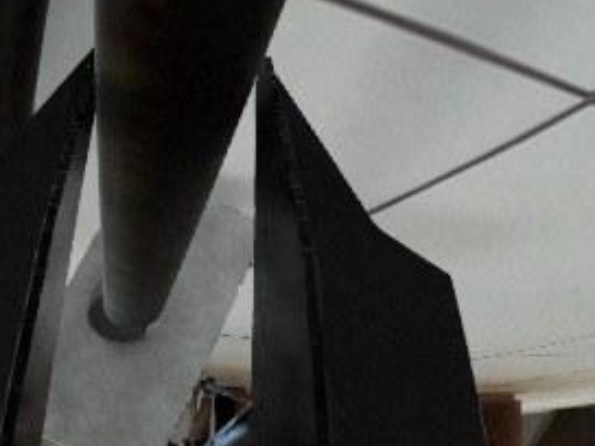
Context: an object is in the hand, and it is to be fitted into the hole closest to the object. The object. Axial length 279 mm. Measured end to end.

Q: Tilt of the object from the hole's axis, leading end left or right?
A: Right

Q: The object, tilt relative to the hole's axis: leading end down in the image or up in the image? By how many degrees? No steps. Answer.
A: Down, 1 degree

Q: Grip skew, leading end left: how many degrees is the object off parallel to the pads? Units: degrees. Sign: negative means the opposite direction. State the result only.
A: -1
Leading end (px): (133, 300)
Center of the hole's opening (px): (123, 307)
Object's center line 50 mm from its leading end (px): (140, 259)
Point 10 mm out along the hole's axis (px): (125, 302)
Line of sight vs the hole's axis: 10 degrees

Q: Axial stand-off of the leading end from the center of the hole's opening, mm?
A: Hard to tell when looking along the axis: probably 0 to 19 mm. A look from the side would help.
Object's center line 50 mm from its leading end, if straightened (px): (153, 263)
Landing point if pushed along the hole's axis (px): (132, 302)
